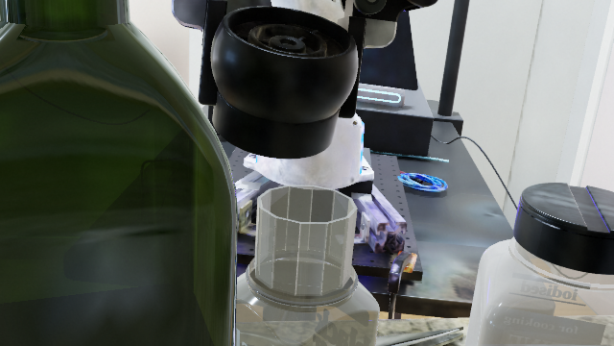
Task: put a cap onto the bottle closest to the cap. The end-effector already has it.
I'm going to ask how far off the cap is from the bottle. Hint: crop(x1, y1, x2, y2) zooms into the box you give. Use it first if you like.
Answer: crop(80, 0, 400, 320)
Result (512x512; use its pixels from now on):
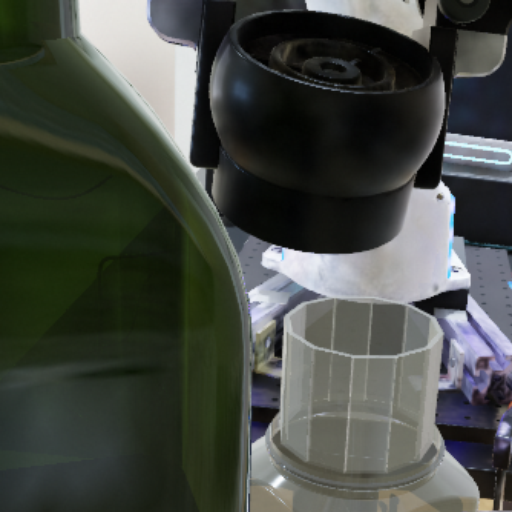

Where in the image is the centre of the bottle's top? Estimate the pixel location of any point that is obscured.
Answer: x=363, y=324

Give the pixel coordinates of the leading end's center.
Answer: x=309, y=201

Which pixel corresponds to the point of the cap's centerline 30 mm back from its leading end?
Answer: x=329, y=86

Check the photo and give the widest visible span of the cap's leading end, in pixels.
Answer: 195 px

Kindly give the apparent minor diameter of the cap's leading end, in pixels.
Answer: 95 px

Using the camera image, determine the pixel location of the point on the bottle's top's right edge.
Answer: x=442, y=329

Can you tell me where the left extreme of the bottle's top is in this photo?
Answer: x=283, y=319

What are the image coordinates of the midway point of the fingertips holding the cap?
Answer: x=312, y=182

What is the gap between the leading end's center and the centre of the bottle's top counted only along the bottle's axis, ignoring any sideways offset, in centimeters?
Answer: 3.32 cm

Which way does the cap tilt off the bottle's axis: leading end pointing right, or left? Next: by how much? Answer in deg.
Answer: Left, 6 deg

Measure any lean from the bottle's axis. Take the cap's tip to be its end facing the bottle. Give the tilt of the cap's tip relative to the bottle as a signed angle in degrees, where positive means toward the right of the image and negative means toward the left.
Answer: -6°

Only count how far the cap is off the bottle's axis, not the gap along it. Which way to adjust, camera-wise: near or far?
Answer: Far.

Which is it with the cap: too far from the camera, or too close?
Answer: Too close to the camera, 4.9 mm.

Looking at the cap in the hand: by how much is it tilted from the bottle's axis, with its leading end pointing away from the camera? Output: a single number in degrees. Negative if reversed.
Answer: 13

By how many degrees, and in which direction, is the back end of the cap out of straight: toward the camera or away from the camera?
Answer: 13°, toward the camera

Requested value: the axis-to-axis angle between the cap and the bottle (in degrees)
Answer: 15 deg
